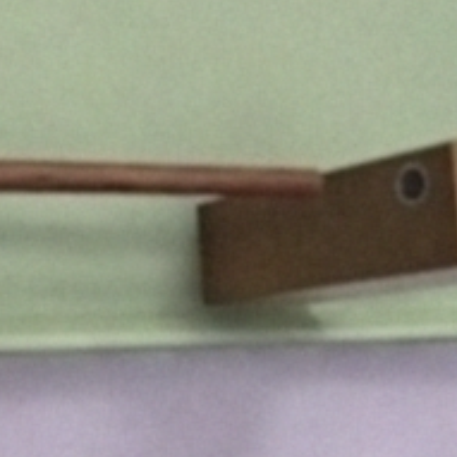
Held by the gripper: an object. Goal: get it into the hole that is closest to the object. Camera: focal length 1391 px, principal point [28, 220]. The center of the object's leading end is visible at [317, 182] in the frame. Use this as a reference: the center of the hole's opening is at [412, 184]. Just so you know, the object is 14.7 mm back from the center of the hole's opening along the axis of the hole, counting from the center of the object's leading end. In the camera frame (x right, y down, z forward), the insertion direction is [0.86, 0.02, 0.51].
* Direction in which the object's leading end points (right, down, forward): [0.95, 0.01, 0.30]
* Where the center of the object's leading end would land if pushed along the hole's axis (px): [378, 185]
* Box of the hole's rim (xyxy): [399, 166, 425, 201]
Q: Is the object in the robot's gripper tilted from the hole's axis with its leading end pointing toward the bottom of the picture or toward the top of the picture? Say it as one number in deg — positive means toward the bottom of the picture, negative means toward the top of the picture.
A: -1
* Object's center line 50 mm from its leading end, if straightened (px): [79, 173]
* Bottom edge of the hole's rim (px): [411, 201]
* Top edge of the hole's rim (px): [413, 166]
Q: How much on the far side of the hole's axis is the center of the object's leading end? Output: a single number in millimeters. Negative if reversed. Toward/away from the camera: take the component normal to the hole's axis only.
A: 8.2
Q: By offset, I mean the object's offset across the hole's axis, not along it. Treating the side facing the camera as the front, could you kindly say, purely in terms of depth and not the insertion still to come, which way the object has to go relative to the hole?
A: Toward the front
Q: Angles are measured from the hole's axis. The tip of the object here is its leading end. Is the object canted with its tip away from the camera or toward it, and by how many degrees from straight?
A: Tip toward the camera, 13°
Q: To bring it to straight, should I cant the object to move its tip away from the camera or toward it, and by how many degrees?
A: Tip away from the camera, 13°
